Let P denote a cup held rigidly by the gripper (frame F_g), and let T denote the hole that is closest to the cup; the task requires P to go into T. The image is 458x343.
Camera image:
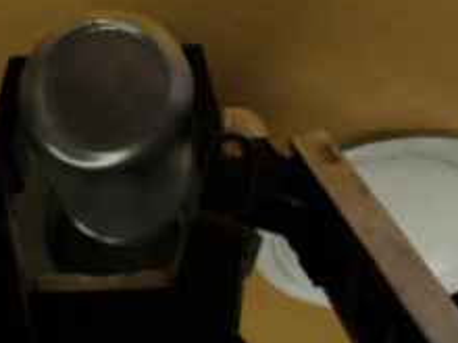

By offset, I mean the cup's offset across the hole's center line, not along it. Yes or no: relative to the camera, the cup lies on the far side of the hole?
Yes
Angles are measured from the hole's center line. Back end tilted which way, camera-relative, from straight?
Toward the camera.
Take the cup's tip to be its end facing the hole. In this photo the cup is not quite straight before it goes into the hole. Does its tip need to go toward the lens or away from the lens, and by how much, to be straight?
Toward the lens, 6°
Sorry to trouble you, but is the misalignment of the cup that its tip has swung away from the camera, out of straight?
Yes
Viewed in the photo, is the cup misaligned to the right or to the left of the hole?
Right
